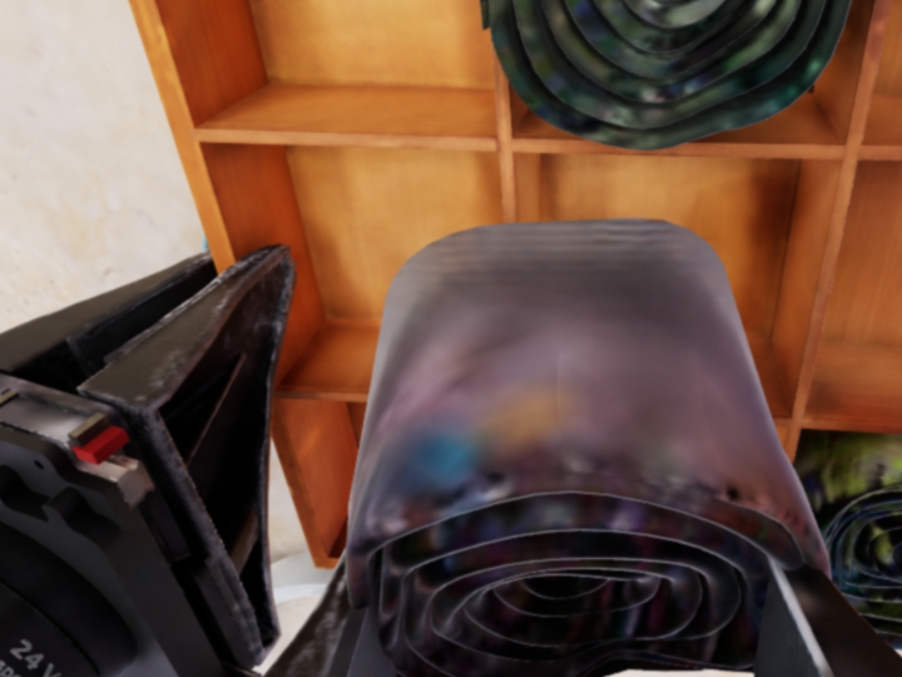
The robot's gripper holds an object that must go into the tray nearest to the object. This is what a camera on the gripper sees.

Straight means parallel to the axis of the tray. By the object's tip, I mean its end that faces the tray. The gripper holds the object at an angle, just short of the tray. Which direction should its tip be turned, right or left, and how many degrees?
Right, 9.5 degrees
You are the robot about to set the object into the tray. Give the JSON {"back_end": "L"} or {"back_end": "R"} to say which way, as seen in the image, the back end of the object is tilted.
{"back_end": "R"}
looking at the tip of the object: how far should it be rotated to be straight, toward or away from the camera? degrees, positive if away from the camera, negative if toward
+11.4°
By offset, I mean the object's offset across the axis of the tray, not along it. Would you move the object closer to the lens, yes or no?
Yes
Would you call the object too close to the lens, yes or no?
No
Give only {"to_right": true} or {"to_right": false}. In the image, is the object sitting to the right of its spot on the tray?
{"to_right": false}
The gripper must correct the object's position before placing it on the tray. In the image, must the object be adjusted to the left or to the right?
To the right
